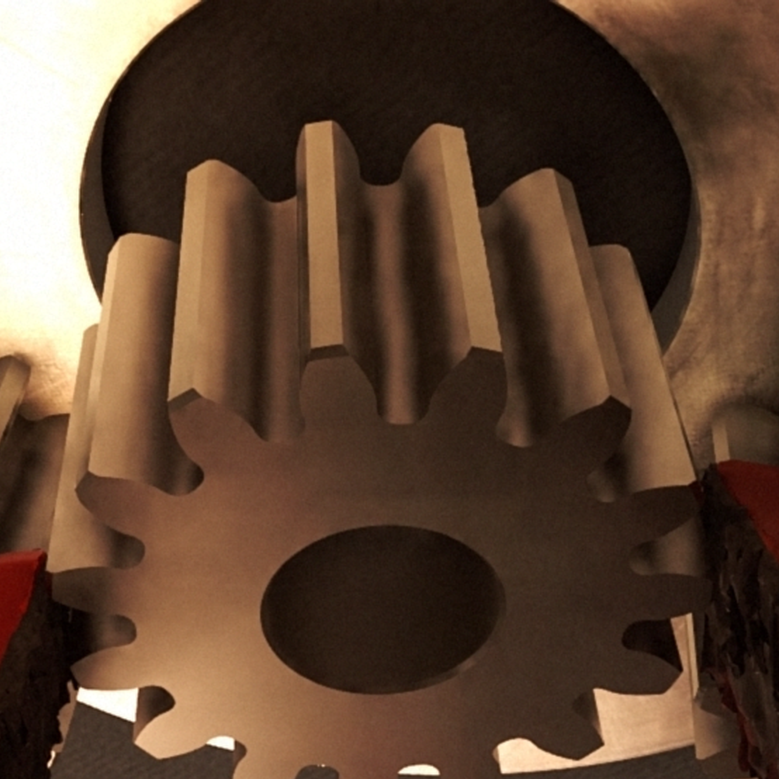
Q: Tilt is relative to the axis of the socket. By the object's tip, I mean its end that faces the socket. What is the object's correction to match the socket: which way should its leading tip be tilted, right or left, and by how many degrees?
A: Right, 7.5 degrees
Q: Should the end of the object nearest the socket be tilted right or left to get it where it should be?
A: right
